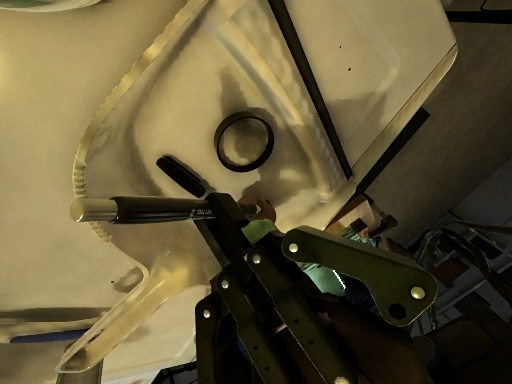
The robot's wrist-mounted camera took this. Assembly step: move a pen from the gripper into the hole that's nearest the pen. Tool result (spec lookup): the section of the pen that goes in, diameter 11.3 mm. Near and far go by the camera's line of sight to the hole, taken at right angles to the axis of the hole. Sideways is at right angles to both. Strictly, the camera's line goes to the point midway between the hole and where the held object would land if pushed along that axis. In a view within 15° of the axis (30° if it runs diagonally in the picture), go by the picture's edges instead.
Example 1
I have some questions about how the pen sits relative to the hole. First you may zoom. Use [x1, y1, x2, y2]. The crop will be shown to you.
[210, 150, 310, 250]
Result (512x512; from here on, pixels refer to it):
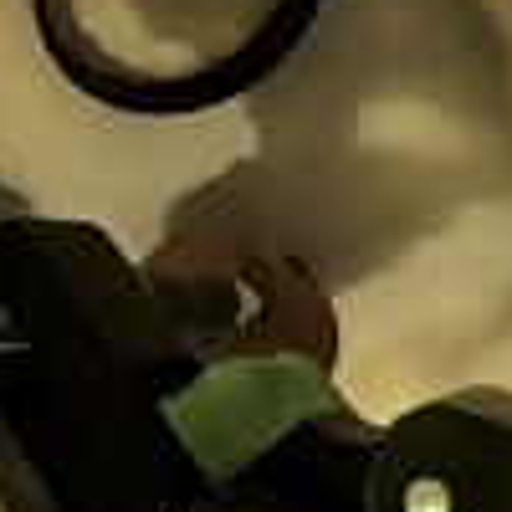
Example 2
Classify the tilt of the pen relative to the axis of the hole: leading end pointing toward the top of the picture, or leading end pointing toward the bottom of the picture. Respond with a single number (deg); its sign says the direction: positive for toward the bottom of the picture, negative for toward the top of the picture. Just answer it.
-11
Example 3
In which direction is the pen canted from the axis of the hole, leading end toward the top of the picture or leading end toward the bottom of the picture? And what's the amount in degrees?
11° up
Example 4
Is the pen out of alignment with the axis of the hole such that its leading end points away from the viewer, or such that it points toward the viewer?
away
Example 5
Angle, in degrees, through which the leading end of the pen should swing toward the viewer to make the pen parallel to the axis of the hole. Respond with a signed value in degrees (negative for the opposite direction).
6
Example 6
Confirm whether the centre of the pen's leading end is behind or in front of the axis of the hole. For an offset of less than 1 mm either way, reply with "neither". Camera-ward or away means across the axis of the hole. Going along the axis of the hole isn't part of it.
in front
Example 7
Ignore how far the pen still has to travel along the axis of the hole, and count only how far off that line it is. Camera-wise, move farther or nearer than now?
Farther
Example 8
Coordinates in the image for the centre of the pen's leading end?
(253, 303)
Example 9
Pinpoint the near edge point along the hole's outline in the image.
(233, 323)
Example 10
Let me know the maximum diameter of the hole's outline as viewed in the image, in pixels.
92
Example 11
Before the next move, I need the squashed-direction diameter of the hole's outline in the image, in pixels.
80
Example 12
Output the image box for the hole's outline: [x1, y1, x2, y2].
[156, 259, 239, 348]
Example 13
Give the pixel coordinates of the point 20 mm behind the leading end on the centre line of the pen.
(207, 303)
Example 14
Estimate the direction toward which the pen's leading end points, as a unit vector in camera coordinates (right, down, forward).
[0.38, 0.07, 0.92]
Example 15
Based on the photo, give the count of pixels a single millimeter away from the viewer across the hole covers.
4.8
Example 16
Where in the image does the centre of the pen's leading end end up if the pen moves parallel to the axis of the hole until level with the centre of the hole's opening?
(259, 307)
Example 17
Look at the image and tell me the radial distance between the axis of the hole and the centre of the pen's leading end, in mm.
12.5
